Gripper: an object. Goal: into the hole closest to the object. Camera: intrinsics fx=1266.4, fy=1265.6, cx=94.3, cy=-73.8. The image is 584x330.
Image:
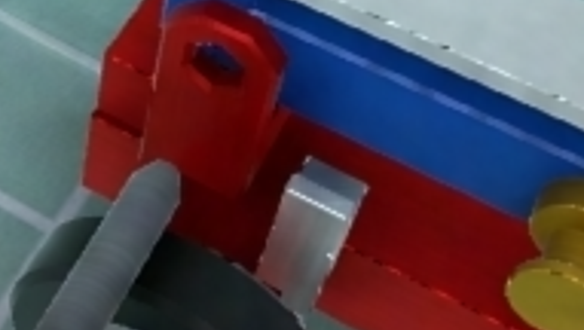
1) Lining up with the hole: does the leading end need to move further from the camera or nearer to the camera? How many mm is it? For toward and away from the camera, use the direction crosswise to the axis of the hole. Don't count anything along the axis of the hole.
Nearer, 10.0 mm
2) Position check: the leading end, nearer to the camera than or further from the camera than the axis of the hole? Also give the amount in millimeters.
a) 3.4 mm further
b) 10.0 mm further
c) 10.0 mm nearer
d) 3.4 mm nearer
b
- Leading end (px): (166, 170)
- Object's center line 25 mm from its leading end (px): (87, 301)
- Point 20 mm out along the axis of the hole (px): (153, 165)
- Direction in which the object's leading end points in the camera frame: [0.47, -0.59, 0.66]
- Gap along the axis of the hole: 13.1 mm
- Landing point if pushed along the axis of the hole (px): (204, 109)
